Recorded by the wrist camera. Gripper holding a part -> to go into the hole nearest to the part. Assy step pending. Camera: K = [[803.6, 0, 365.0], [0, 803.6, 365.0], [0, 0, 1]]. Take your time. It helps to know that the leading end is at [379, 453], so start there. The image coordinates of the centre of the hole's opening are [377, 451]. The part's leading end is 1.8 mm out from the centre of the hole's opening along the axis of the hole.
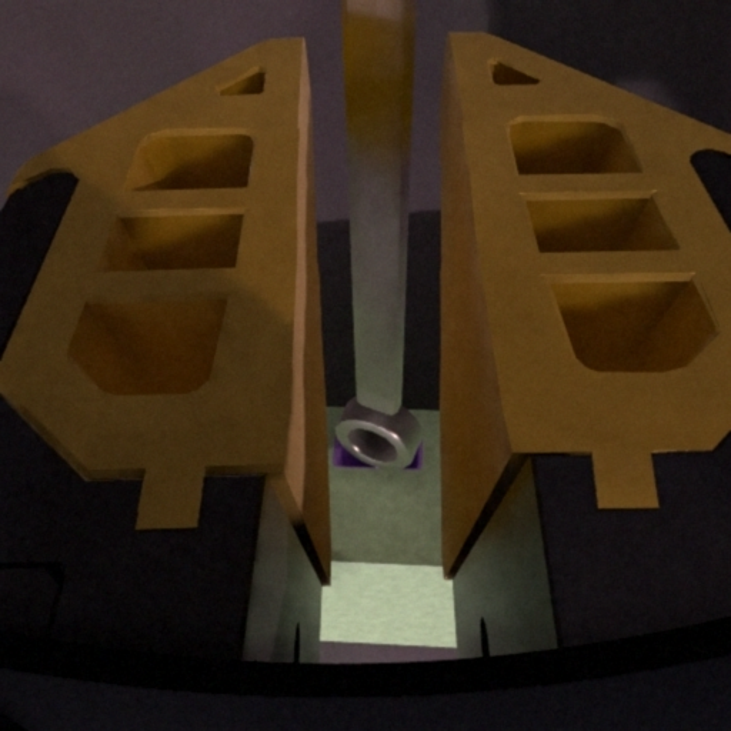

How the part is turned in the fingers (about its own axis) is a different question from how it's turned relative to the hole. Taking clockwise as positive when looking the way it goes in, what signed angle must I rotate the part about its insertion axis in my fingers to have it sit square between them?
-25°
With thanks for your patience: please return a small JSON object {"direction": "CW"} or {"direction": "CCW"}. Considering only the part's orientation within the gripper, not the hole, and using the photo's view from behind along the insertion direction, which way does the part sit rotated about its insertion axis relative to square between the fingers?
{"direction": "CW"}
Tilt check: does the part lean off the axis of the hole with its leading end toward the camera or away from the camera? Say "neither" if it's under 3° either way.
neither
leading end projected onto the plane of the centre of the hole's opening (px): [379, 458]
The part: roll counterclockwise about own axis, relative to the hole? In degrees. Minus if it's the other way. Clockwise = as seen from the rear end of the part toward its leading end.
-20
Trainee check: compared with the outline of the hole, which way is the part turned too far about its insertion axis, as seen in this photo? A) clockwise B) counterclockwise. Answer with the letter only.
A
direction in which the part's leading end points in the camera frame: [0.01, 0.60, 0.80]
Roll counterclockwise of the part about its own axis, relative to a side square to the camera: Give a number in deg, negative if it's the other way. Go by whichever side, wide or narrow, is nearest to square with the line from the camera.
-23
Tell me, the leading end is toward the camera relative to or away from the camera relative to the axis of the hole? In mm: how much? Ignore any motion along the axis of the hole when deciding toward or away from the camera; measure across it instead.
1.7 mm toward
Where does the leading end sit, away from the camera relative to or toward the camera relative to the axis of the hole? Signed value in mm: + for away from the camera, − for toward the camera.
-1.7
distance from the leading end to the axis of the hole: 1.7 mm
